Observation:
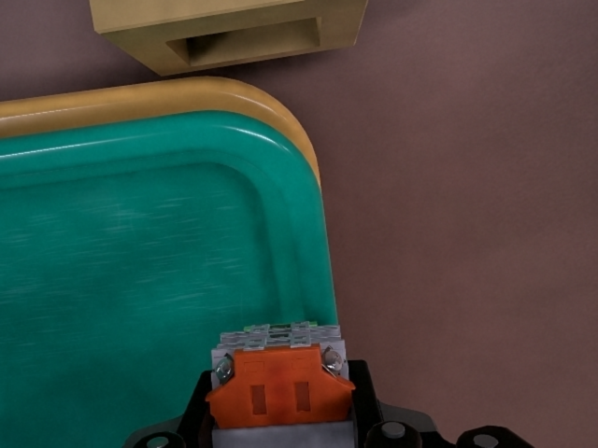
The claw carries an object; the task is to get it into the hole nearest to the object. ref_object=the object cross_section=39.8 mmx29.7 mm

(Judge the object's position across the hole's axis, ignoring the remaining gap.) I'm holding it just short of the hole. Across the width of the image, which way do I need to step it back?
To the right.
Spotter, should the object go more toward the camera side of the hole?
No
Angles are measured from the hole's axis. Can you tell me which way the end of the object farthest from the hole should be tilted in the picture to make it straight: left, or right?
Right
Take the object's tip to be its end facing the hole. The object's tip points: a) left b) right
b
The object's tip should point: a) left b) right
a
